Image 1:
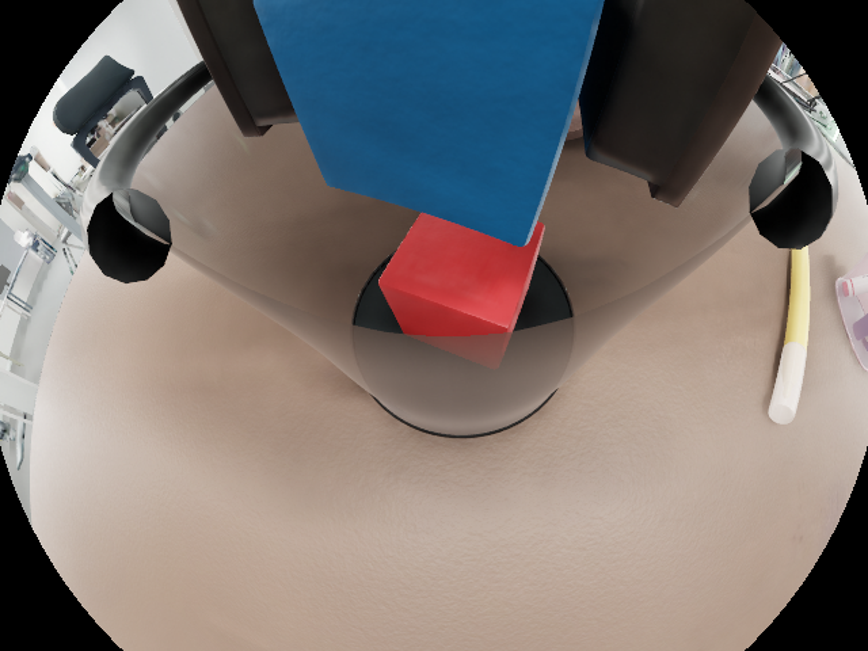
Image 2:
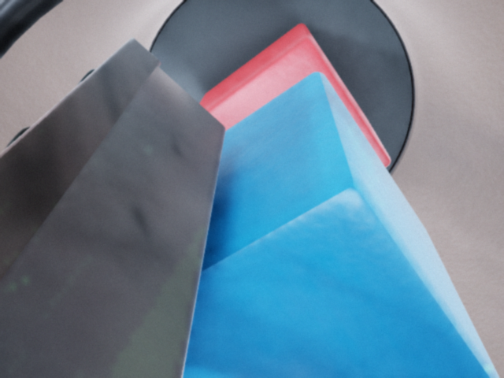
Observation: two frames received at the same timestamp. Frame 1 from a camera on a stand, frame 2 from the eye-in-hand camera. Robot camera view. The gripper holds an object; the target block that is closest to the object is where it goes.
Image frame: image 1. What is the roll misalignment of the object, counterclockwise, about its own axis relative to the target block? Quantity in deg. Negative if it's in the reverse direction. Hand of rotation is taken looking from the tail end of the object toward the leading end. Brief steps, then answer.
Across its leading end, its midline runs from x=376, y=132 to x=551, y=179
Matched to the target block, that would run from x=375, y=132 to x=552, y=178
So it's rolled about 1° clockwise
Answer: -1

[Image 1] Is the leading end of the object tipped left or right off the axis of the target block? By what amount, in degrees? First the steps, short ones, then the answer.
Leading end at x=458, y=149
20 mm back along its center line: x=459, y=47
If it were straight, that would be at x=448, y=45
The difference has a component of 9.8 px right
At about 7.11 px/mm, that's 9.8 / 7.11 = 1.4 mm
Its tail end leans asin(1.4 / 20) = 4° that way, so its leading end points left
Answer: 4° left

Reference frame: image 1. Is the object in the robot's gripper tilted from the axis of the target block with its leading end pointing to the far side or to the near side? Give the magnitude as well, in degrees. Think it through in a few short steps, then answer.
Leading end at x=458, y=149
20 mm back along its center line: x=459, y=47
If it were straight, that would be at x=448, y=45
The difference has a component of 2.3 px to the near side
At about 1.56 px/mm, that's 2.3 / 1.56 = 1.5 mm
Its tail end leans asin(1.5 / 20) = 4° that way, so its leading end points to the far side
Answer: 4° to the far side

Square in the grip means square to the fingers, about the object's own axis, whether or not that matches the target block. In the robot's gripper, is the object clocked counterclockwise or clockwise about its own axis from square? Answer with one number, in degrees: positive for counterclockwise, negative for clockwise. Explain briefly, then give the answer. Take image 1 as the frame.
Across its leading end, its midline runs from x=376, y=132 to x=551, y=179
Square in the fingers, that would run from x=369, y=140 to x=553, y=169
So it's rolled about 10° clockwise
Answer: -10

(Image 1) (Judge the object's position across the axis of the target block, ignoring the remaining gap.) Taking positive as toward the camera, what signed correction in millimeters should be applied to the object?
-0.6 mm
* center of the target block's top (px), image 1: x=465, y=248
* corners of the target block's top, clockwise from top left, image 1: x=432, y=191, x=546, y=221, x=509, y=330, x=374, y=282
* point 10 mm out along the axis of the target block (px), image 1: x=464, y=221
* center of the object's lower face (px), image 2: x=286, y=208
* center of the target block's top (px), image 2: x=287, y=147
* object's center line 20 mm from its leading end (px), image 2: x=290, y=287
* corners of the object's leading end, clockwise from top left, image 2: x=140, y=185, x=319, y=65, x=427, y=230, x=261, y=314
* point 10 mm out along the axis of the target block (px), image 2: x=288, y=163
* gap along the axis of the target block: 30.6 mm
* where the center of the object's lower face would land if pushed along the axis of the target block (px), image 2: x=284, y=148
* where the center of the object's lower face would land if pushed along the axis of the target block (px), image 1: x=464, y=250
